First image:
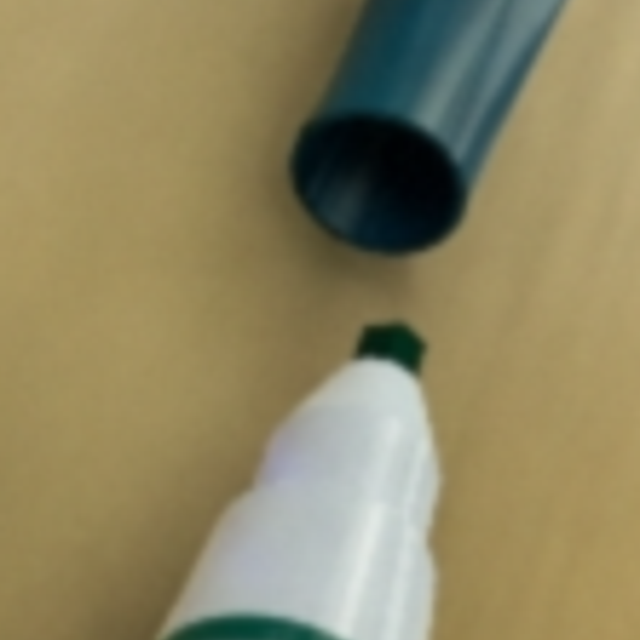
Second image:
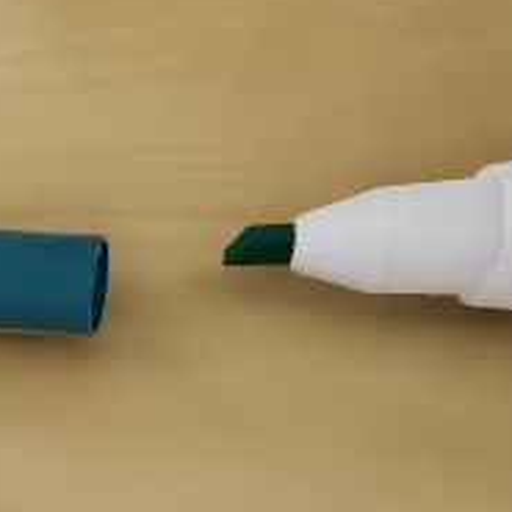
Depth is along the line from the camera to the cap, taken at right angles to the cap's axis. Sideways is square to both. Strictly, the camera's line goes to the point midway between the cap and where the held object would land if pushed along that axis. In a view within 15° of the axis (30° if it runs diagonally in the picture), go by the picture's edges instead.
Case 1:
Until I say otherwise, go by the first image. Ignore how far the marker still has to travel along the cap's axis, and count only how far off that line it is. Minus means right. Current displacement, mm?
-5.4 mm

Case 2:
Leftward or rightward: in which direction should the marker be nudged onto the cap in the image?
Leftward

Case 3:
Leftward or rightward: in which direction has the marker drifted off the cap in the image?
Rightward

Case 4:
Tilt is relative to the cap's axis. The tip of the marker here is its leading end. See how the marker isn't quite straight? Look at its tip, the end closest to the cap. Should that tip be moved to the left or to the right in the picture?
Right

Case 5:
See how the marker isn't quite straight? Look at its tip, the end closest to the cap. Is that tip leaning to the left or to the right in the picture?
Left

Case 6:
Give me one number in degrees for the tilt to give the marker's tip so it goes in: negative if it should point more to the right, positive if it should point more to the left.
-4°
